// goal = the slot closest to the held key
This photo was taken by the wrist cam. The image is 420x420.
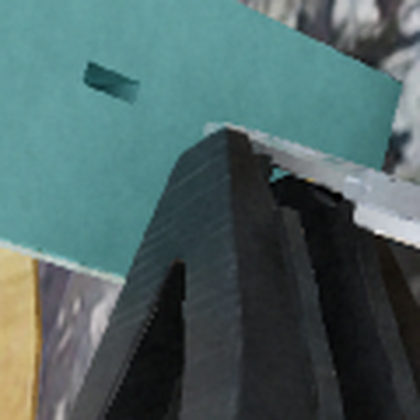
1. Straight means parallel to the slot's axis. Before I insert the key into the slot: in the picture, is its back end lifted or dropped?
Dropped
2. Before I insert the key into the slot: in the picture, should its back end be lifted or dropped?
Lifted
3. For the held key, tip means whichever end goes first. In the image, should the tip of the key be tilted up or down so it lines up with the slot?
down
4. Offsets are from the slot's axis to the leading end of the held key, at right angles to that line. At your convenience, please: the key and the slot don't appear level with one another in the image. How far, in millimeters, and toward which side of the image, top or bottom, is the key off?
Toward the bottom, 5.7 mm
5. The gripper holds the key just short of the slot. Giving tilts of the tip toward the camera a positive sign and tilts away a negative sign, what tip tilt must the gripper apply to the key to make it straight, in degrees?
+6.4°
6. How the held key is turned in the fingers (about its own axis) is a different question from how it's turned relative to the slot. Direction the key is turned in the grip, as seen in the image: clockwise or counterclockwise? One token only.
counterclockwise
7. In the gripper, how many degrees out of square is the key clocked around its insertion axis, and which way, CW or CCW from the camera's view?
9.5° CCW
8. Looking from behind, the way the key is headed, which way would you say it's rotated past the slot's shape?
Counterclockwise.
